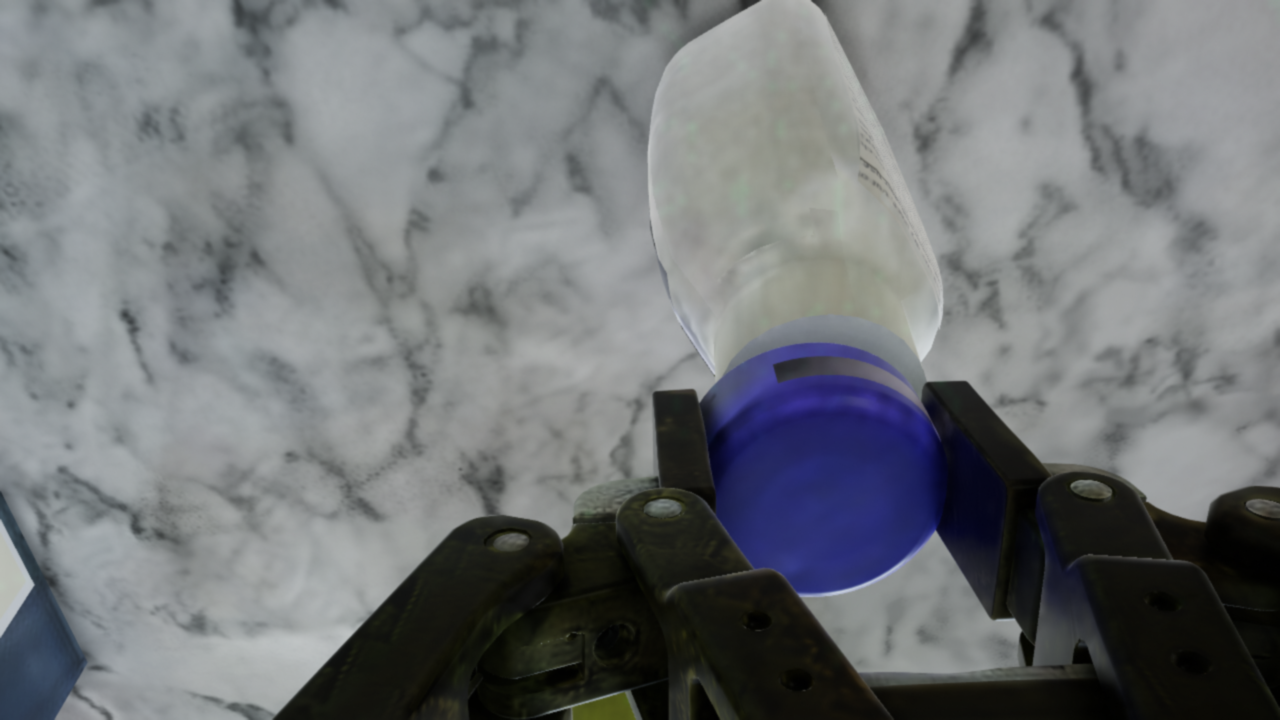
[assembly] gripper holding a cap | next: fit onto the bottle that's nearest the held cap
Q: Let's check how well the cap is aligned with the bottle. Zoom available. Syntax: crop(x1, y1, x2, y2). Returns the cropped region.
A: crop(690, 180, 1150, 640)
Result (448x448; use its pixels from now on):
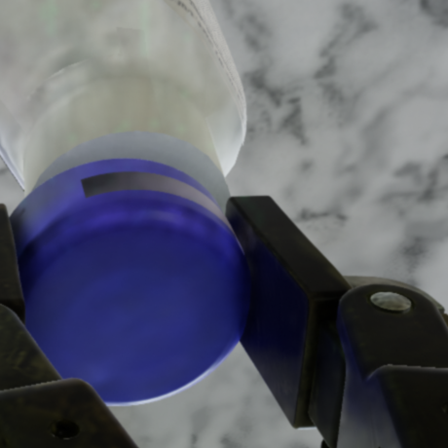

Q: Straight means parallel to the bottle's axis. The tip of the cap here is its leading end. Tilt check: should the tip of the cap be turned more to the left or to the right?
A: right

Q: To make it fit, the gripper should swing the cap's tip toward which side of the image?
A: Right

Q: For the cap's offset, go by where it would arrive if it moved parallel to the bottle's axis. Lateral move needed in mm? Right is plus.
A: 4 mm

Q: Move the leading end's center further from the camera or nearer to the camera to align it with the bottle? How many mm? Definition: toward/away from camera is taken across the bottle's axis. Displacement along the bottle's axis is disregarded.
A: 0 mm

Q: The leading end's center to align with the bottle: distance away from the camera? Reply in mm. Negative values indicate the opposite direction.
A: 0

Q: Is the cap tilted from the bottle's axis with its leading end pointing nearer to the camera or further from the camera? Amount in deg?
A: Further, 5°

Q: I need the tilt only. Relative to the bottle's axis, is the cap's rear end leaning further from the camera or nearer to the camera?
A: Nearer

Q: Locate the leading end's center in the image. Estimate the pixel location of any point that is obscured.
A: [111, 257]

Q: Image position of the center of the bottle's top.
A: [127, 215]

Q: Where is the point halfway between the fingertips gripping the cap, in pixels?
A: [112, 249]

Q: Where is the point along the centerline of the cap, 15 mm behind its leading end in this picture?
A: [127, 309]

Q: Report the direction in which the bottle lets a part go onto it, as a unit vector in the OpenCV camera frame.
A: [0.04, -0.57, 0.82]

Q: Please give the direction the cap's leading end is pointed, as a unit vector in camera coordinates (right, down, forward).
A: [-0.03, -0.47, 0.88]

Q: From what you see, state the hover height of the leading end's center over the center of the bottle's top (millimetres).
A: 10 mm

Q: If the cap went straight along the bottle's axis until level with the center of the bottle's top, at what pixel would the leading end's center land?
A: [105, 220]

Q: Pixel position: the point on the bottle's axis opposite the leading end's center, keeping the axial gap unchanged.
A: [134, 252]
